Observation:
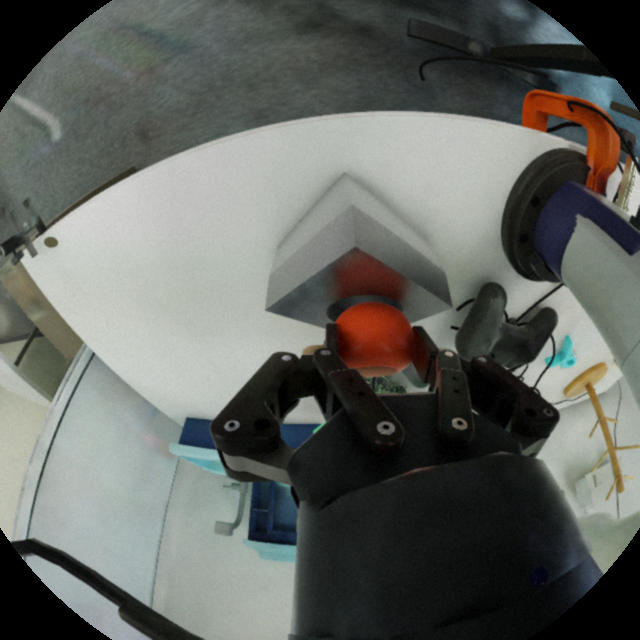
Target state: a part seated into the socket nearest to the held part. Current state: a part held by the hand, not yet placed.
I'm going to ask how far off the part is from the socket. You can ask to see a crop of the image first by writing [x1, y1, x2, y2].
[290, 270, 470, 450]
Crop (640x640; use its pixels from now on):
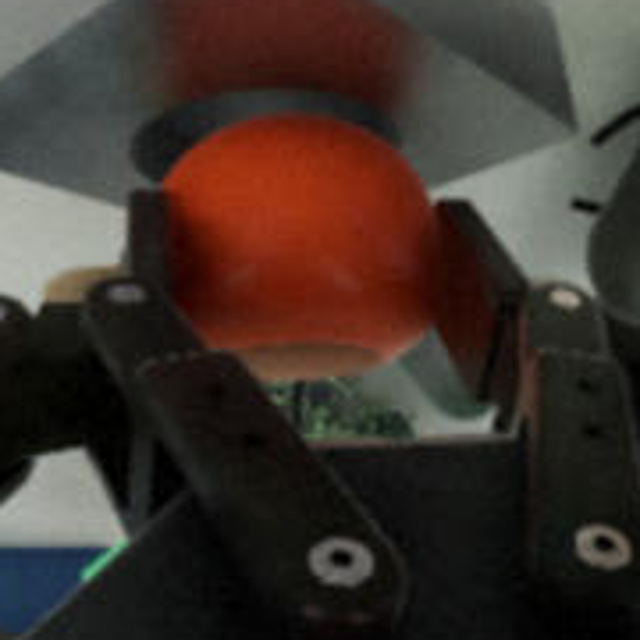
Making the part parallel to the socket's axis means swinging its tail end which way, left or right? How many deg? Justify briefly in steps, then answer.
Leading end at [288, 146]
30 mm back along its center line: [293, 291]
If it were straight, that would be at [296, 292]
The difference has a component of 2.5 px left
At about 5.3 px/mm, that's 2.5 / 5.3 = 0.5 mm
Its tail end leans asin(0.5 / 30) = 1° that way, so its leading end points right
So: right, 1°
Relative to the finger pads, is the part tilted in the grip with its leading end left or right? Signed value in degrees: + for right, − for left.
0
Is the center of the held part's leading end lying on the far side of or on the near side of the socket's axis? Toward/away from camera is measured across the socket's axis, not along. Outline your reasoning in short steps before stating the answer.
Leading end at [288, 146], socket at [266, 153]
Gap along the axis ≈ 0.7 mm
Pushed straight in, it lands at [288, 143]
Its miss has a component of 8.2 px to the near side
Scale that way ≈ 2.05 px/mm
Offset = 8.2 / 2.05 = 4.0 mm
So: near side
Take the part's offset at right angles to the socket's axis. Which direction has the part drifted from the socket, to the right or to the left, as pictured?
It has drifted to the right.
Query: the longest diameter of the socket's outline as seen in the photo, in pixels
273 px
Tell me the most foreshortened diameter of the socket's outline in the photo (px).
113 px
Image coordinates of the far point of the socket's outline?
[269, 202]
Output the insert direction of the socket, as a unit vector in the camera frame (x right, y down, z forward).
[0.02, -0.92, 0.39]
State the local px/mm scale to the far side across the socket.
2.0
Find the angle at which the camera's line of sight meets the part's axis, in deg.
64°
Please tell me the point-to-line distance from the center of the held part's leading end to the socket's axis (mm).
6.1 mm
